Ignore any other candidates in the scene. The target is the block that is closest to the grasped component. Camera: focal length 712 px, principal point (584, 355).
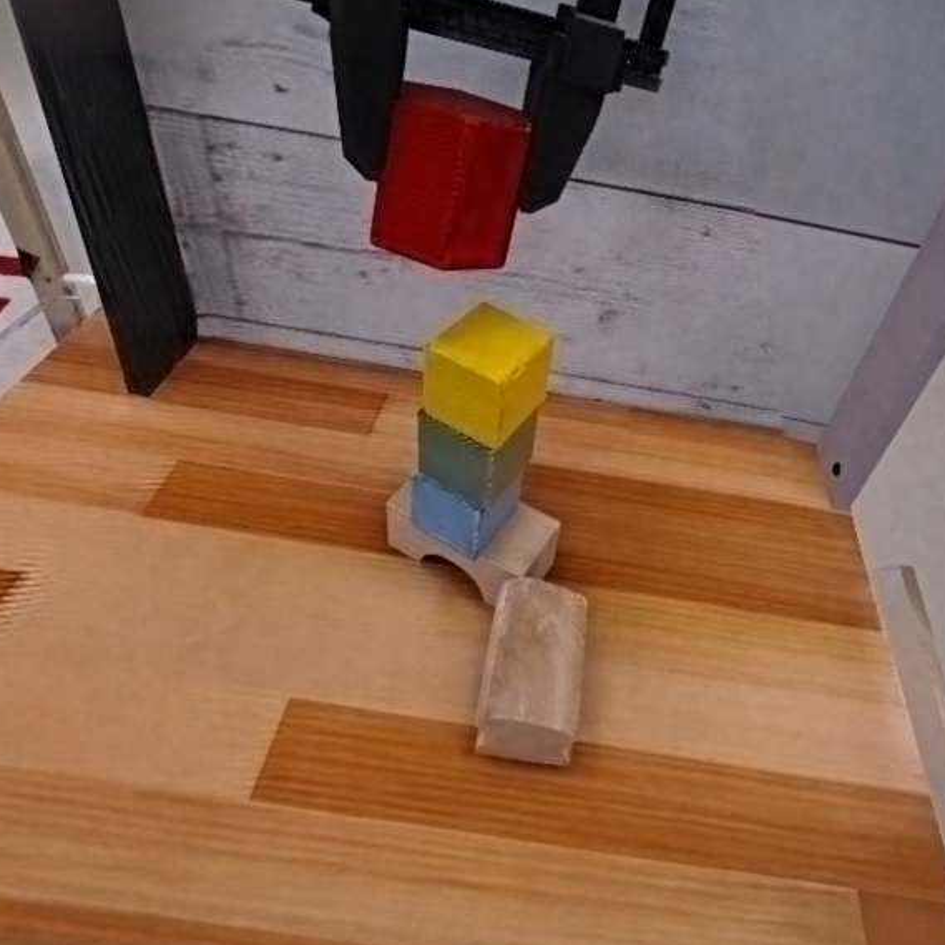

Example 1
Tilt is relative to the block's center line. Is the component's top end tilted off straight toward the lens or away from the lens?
Away from the lens, 13 degrees.

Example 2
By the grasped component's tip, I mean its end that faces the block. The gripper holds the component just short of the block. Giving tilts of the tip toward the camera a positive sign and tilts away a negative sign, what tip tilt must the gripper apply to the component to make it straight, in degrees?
-13°

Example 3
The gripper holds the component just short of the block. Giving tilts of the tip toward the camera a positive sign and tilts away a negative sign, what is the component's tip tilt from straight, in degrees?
+13°

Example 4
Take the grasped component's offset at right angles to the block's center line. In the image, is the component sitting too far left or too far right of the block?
Left

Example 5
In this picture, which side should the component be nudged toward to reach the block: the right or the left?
It should be nudged toward the right.

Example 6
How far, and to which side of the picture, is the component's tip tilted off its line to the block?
8° to the left

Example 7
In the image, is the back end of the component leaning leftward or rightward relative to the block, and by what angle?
Rightward, 8°

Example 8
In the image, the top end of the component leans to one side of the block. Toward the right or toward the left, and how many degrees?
Toward the right, 8°

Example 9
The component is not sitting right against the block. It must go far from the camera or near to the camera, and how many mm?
Near to the camera, by 13 mm.

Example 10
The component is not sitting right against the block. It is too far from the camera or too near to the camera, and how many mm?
Too far from the camera, by 13 mm.

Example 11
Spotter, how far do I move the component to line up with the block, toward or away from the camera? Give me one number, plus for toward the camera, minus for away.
+13 mm
